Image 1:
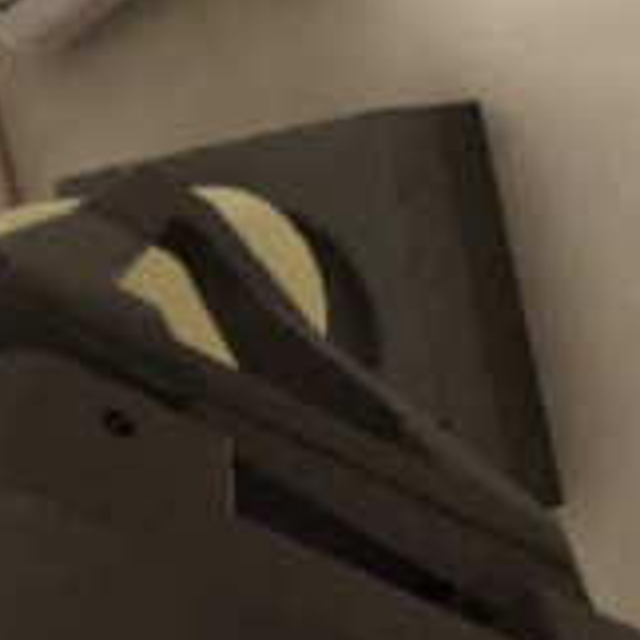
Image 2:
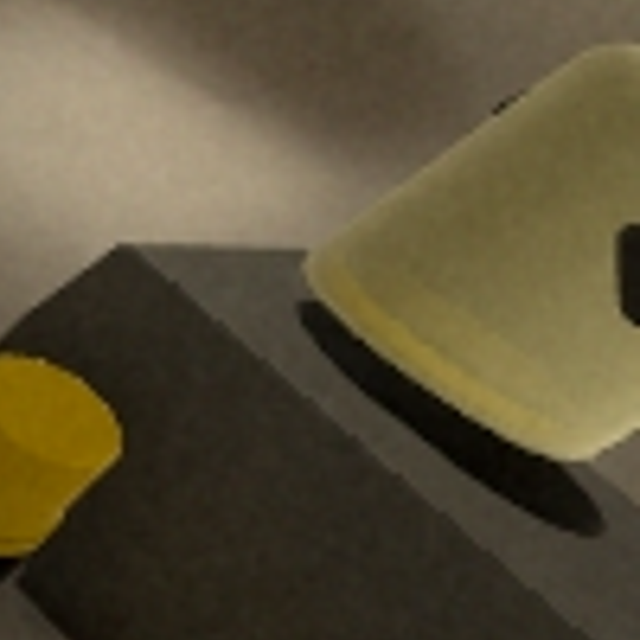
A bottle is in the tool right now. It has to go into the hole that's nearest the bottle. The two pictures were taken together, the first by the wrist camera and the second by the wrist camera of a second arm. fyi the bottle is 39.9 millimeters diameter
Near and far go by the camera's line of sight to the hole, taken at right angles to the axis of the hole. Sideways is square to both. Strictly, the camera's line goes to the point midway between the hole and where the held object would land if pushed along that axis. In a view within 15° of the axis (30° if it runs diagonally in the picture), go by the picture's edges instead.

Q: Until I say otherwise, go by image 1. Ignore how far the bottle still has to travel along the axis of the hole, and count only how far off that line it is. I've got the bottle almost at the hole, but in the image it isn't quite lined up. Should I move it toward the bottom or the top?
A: bottom

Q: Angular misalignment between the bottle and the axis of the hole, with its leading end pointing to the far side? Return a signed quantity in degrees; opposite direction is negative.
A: 1

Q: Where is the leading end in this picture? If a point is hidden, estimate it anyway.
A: [228, 305]

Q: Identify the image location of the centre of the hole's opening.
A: [263, 336]

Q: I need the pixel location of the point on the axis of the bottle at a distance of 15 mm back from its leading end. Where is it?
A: [176, 318]

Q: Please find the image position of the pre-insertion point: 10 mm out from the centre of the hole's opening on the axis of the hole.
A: [231, 347]

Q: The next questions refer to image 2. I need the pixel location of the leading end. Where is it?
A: [431, 358]

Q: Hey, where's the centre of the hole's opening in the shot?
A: [445, 411]

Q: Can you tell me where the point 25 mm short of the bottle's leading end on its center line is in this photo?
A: [593, 250]

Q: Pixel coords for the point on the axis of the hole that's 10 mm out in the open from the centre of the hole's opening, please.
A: [510, 372]

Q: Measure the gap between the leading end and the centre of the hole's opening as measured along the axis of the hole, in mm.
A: 5.2 mm

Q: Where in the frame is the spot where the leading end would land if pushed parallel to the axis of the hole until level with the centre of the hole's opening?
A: [398, 379]

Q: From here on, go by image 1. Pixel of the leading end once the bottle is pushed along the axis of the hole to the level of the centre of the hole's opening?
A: [245, 300]

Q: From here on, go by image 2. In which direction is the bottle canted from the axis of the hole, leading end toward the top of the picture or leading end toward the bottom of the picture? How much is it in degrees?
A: Down, 1°
